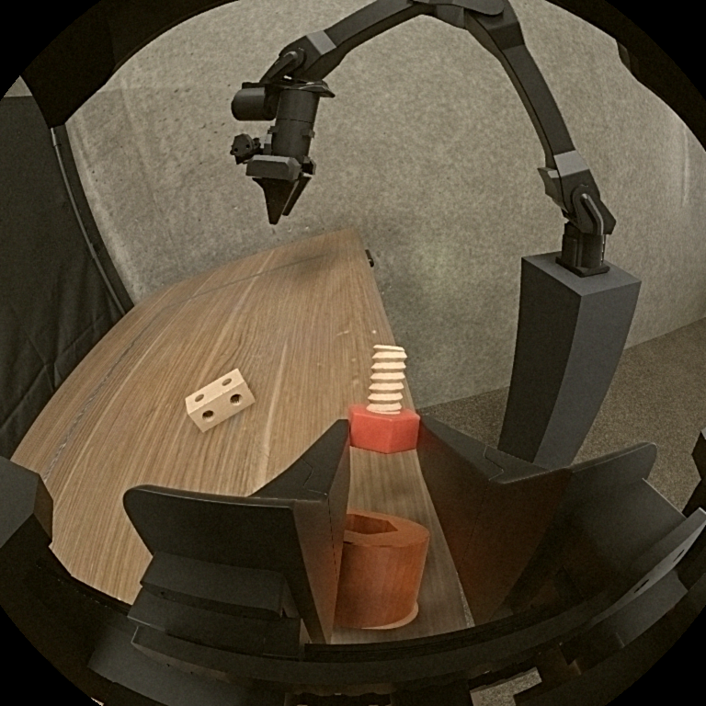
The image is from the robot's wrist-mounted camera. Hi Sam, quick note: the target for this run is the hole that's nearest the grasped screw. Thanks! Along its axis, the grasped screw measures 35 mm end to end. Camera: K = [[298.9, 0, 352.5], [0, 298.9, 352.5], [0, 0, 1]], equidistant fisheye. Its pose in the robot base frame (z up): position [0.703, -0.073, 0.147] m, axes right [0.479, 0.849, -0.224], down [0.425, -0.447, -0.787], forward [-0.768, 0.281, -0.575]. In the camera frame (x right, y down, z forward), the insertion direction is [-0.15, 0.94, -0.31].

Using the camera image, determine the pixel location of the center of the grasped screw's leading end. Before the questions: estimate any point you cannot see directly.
(379,442)

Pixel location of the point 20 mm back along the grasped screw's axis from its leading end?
(386,389)

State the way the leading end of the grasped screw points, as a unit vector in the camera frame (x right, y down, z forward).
[-0.10, 0.99, -0.01]

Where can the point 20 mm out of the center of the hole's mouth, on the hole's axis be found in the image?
(366,475)

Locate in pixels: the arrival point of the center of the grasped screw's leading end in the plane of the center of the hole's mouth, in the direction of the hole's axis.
(366,530)

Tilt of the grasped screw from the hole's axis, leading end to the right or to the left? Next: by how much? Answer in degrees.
right, 1.1°

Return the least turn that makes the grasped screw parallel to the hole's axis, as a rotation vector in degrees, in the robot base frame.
[-12, -13, 4]

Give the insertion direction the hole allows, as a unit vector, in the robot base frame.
[0.57, -0.63, -0.53]

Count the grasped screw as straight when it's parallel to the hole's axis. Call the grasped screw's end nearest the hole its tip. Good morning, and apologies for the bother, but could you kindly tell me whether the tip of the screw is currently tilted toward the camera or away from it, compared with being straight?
Away

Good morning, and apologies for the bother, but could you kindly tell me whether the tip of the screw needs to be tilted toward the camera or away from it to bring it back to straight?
Toward

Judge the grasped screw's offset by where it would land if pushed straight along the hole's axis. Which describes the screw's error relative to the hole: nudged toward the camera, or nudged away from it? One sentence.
It's nudged toward the camera.

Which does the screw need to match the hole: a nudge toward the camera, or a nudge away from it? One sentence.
It needs a nudge away from the camera.
